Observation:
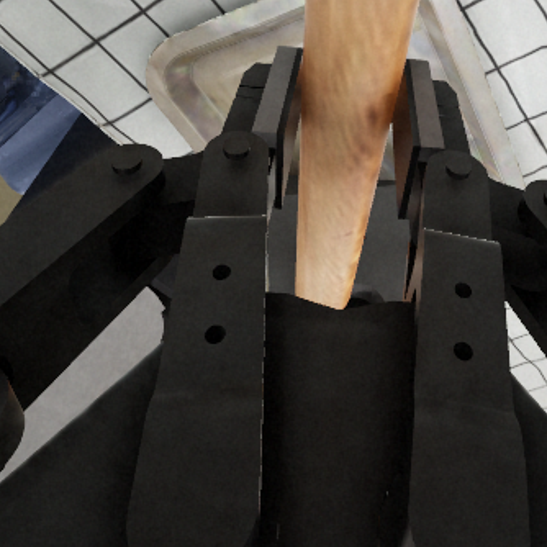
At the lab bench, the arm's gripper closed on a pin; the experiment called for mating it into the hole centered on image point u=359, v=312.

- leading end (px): [323, 288]
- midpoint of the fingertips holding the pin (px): [349, 96]
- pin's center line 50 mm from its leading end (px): [329, 244]
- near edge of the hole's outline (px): [352, 341]
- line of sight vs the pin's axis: 19°
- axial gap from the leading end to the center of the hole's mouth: 14.0 mm
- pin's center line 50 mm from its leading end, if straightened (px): [332, 243]
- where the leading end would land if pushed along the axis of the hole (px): [321, 299]
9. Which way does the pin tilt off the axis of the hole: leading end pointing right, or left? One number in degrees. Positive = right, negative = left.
1
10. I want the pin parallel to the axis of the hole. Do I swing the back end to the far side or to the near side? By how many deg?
far side, 1°
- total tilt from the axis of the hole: 1°
